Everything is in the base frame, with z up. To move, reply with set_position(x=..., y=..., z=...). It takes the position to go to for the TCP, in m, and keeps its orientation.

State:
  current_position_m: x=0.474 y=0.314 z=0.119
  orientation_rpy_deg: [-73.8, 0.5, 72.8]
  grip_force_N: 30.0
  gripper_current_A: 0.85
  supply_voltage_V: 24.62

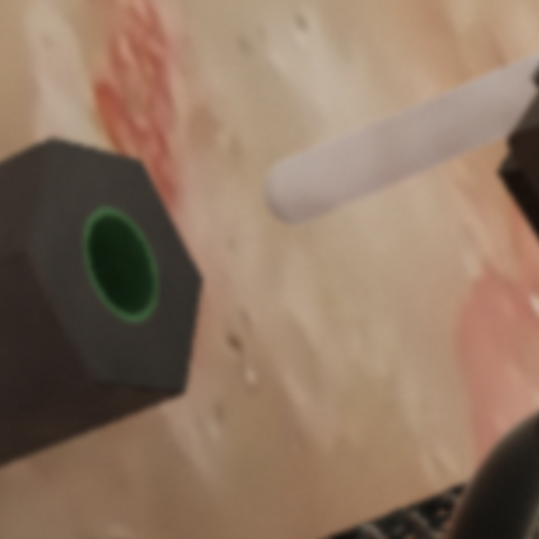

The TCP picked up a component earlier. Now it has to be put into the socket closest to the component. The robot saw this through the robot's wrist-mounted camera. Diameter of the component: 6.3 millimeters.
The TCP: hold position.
set_position(x=0.474, y=0.314, z=0.119)
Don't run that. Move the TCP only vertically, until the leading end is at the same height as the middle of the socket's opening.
set_position(x=0.474, y=0.314, z=0.100)
